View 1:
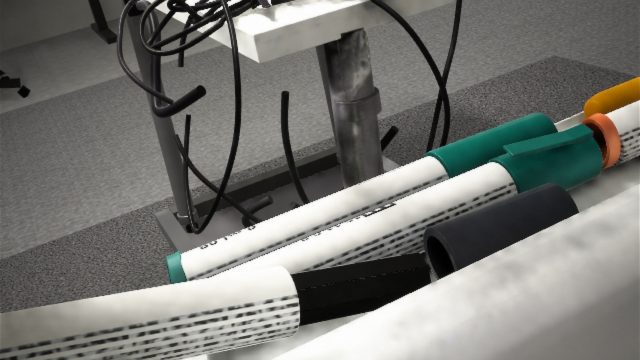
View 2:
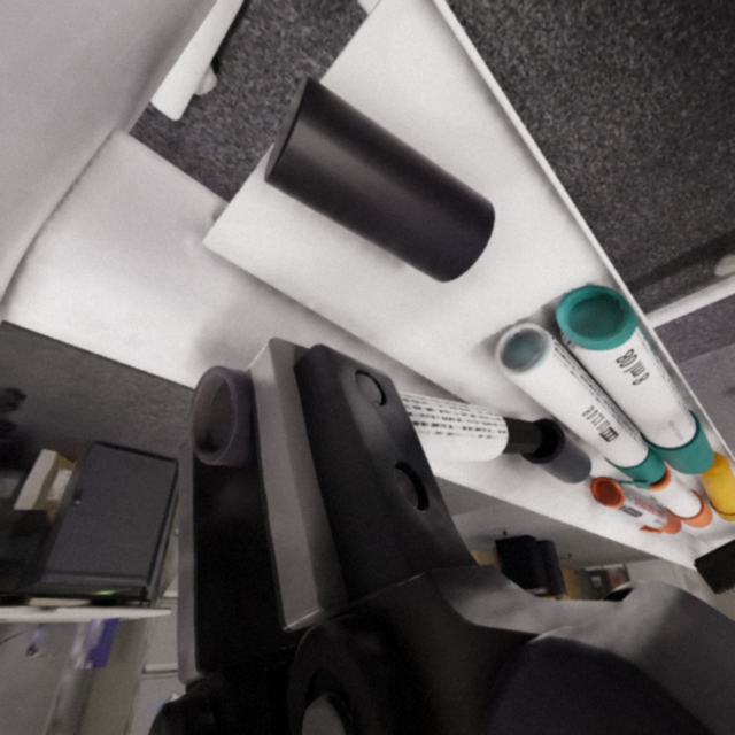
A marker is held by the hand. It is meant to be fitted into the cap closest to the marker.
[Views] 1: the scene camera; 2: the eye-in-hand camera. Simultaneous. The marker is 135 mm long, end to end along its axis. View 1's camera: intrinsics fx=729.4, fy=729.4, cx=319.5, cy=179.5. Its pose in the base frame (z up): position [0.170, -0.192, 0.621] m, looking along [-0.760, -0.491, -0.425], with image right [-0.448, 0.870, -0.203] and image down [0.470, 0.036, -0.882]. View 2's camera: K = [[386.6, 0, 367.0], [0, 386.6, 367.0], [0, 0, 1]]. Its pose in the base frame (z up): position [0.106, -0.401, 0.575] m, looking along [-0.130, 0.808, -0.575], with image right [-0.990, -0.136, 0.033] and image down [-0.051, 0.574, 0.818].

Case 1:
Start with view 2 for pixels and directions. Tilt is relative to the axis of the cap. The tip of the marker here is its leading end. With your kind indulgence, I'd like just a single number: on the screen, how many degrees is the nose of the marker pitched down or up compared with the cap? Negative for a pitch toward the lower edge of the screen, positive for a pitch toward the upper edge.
+15°
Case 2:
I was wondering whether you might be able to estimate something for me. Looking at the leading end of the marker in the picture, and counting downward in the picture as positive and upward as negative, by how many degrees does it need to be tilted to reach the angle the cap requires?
+15°
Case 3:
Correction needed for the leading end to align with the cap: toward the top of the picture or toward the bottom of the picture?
Up
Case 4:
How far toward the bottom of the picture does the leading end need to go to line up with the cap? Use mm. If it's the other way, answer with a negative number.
-1
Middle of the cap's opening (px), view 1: [441, 261]
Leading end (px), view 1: [417, 276]
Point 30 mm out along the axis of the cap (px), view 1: [344, 301]
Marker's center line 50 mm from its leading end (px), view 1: [242, 309]
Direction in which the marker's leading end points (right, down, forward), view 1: [0.91, -0.11, 0.40]
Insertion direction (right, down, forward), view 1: [0.91, -0.33, 0.25]
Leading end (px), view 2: [525, 437]
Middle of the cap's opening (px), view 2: [540, 440]
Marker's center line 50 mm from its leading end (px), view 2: [466, 431]
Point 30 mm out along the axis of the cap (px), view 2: [510, 416]
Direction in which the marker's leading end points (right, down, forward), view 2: [0.67, 0.16, 0.72]
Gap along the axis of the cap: 9 mm
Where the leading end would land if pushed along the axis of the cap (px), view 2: [533, 443]
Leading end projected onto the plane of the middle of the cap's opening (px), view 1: [446, 264]
